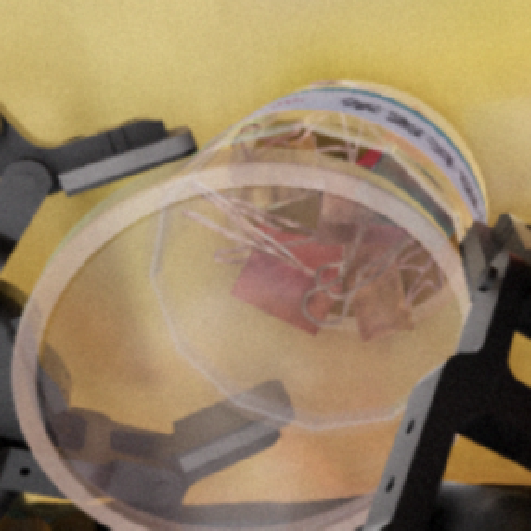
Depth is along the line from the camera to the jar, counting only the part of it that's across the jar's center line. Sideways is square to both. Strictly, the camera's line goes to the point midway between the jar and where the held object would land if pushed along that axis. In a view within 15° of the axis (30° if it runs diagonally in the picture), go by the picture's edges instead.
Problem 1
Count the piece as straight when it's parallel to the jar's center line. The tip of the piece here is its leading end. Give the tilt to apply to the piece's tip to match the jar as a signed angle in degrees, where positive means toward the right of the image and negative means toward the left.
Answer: +19°
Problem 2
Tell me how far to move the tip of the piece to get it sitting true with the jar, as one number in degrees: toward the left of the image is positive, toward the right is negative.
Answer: -19°
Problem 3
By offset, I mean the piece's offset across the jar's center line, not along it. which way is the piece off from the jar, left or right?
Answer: left
